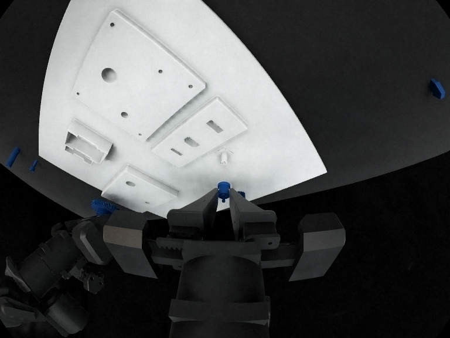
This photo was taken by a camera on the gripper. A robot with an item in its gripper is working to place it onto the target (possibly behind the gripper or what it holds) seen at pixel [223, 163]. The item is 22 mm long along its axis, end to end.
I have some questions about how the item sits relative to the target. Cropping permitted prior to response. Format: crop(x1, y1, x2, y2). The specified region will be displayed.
crop(190, 150, 290, 250)
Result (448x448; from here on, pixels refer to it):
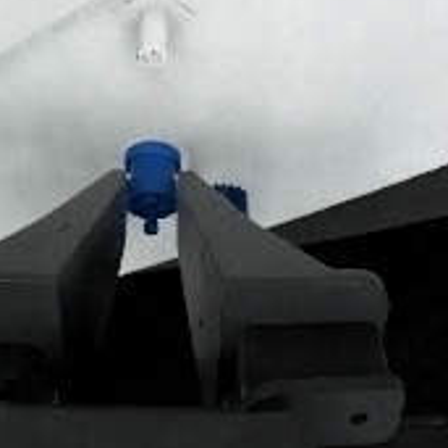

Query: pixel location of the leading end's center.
(152, 155)

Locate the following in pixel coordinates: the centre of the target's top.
(152, 58)

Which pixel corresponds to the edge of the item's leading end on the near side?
(153, 139)

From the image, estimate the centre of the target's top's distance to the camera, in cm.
22.9 cm

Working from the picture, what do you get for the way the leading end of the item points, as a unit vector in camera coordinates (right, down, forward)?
[0.02, -0.78, 0.62]

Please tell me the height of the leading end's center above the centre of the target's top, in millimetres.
30.9 mm

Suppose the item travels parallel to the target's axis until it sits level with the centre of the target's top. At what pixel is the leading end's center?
(154, 58)

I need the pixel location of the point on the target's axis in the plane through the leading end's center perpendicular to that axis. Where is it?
(150, 155)

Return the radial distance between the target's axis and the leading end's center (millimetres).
0.7 mm
